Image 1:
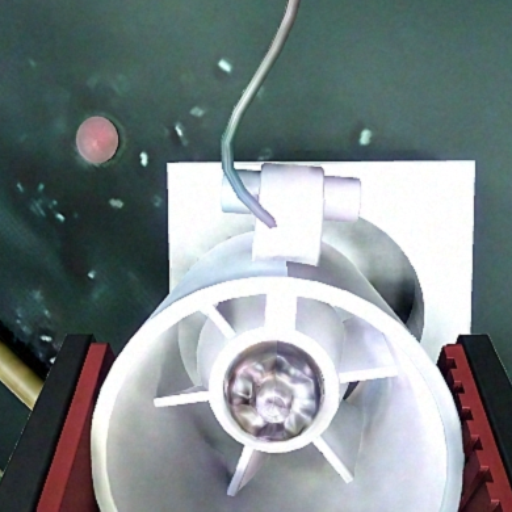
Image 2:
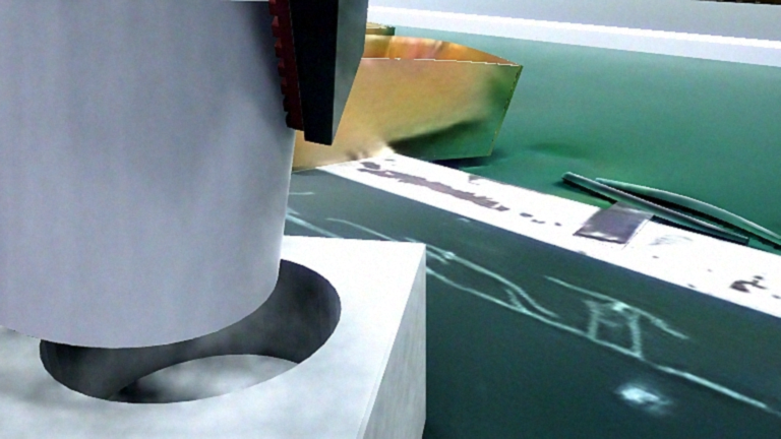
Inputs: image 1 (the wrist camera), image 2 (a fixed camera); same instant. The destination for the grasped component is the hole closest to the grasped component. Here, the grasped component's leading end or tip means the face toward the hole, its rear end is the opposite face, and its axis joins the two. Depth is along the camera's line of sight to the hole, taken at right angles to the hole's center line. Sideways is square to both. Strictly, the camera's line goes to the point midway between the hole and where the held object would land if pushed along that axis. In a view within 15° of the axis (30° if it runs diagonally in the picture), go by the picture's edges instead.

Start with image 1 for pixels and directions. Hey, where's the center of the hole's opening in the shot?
[317, 308]
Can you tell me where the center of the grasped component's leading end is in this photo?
[274, 334]
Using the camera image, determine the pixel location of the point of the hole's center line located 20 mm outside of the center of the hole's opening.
[309, 332]
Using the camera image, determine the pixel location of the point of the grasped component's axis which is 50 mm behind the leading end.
[273, 443]
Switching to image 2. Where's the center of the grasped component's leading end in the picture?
[129, 263]
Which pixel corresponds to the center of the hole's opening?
[196, 315]
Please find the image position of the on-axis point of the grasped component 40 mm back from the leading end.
[133, 54]
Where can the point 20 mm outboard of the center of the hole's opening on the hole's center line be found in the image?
[184, 222]
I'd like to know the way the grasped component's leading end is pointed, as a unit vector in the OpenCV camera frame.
[-0.16, 0.90, 0.40]
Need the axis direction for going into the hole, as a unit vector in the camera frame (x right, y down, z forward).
[0.02, 0.92, 0.38]
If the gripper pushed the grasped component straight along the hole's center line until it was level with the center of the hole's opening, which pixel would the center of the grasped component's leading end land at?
[139, 320]
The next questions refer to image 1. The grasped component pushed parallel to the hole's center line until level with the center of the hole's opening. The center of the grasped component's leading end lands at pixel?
[282, 319]
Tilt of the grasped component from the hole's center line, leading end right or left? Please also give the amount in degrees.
left, 10°
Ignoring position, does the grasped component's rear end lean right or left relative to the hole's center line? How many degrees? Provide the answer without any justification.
right, 10°
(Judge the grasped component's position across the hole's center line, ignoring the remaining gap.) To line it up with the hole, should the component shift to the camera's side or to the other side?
the camera's side
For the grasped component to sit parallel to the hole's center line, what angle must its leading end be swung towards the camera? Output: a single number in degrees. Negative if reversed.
4
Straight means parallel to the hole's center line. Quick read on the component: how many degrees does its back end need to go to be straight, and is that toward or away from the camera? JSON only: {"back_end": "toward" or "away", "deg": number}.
{"back_end": "away", "deg": 4}
